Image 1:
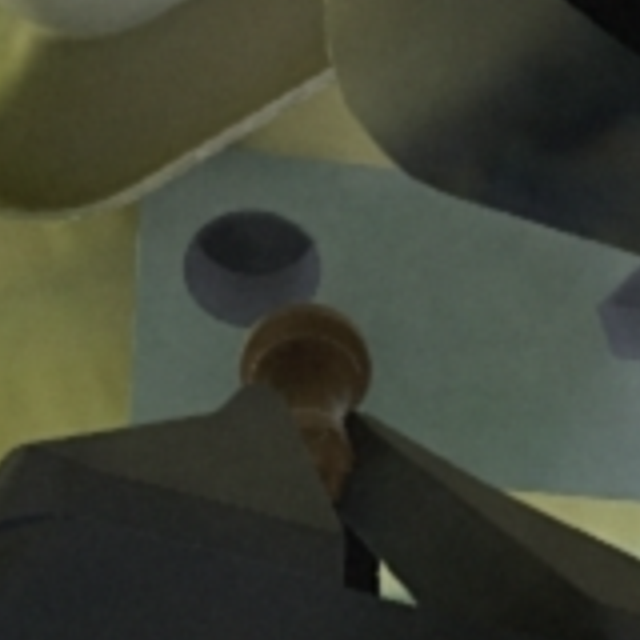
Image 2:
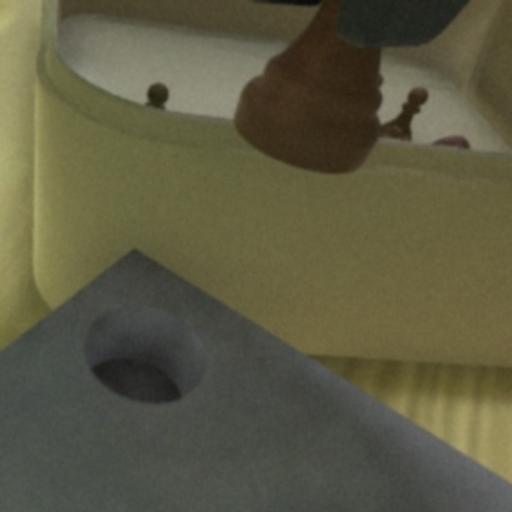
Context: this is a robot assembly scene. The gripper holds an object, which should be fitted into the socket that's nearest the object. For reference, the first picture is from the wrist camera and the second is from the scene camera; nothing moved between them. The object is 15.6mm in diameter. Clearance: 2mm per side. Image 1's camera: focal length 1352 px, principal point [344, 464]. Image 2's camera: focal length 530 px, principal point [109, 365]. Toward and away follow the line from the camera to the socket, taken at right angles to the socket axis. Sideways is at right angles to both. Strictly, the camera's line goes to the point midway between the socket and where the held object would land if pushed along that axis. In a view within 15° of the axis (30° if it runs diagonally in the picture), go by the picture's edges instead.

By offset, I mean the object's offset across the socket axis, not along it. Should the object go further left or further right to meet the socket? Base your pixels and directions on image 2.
left
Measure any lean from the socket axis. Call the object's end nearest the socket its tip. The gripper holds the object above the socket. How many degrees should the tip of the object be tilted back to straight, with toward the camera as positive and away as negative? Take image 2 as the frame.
-8°
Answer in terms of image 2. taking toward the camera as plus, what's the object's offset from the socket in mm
-7.6 mm
